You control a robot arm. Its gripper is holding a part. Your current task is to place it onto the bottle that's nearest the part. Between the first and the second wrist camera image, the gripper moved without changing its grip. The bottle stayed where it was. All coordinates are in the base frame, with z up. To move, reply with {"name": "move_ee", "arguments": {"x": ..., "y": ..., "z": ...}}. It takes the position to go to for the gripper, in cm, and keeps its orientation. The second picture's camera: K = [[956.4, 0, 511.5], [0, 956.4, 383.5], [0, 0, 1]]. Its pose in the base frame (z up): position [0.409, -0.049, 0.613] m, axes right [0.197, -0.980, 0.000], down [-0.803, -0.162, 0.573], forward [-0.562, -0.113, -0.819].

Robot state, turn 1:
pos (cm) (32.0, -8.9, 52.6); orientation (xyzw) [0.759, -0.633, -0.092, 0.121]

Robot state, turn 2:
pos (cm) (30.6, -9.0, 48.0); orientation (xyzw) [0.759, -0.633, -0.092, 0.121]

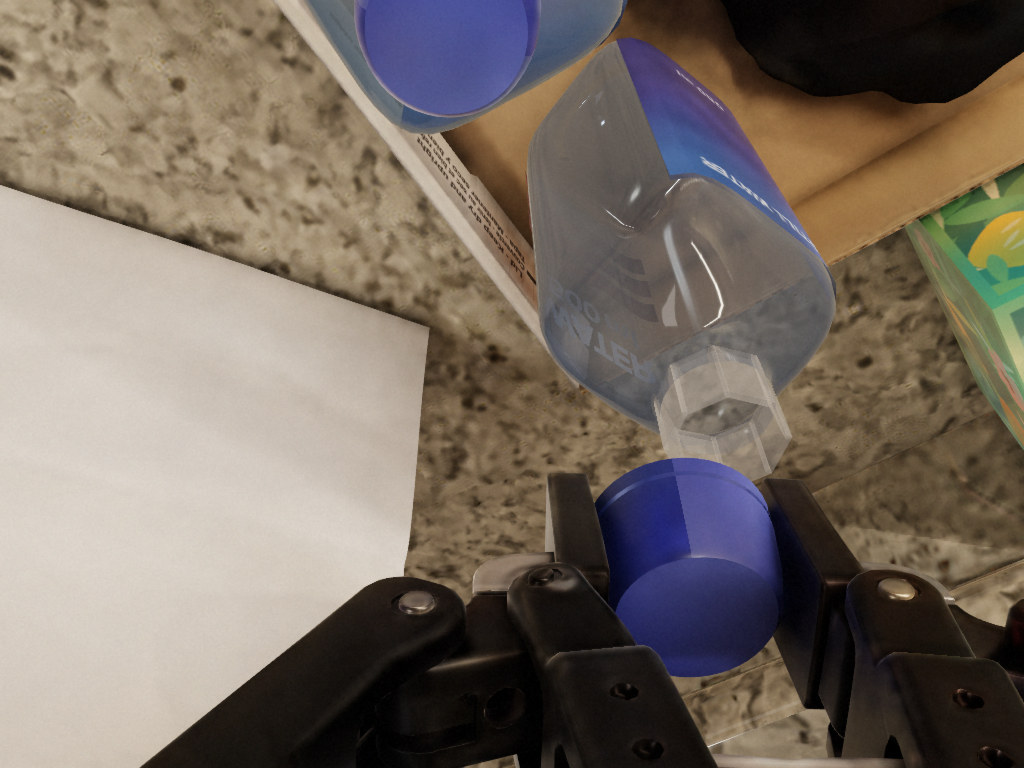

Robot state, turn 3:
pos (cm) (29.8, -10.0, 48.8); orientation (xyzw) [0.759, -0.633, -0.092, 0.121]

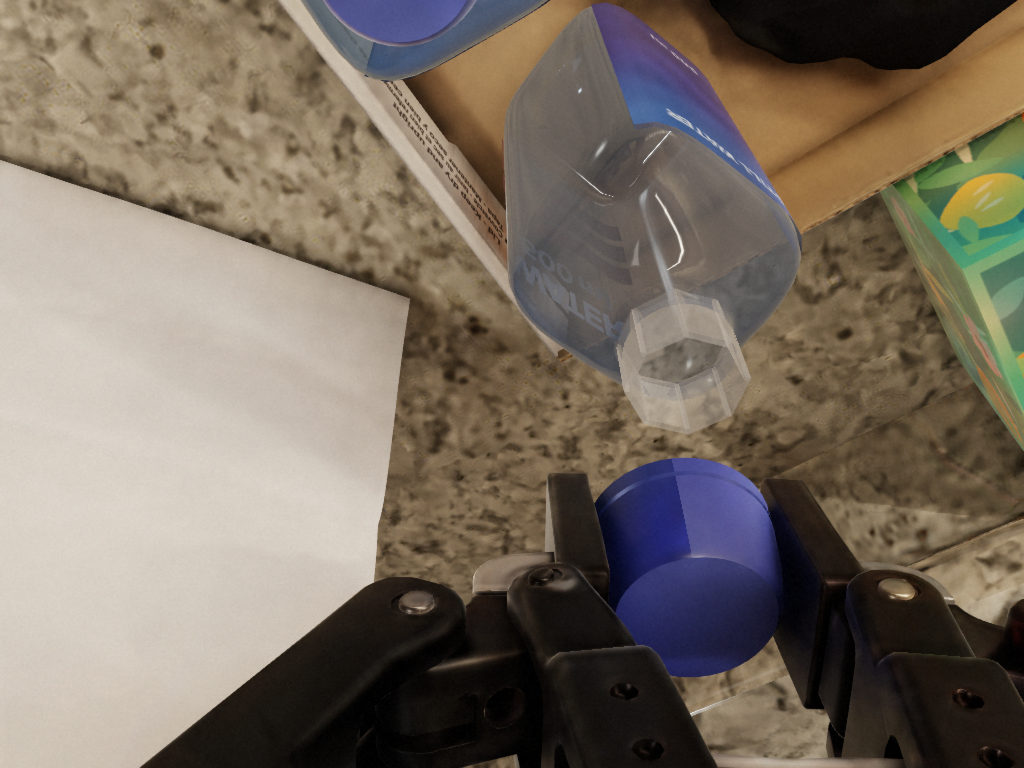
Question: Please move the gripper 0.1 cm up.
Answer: {"name": "move_ee", "arguments": {"x": 29.8, "y": -10.0, "z": 48.9}}
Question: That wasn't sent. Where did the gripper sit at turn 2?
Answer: (30.6, -9.0, 48.0)
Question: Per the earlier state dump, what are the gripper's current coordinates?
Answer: (29.8, -10.0, 48.8)
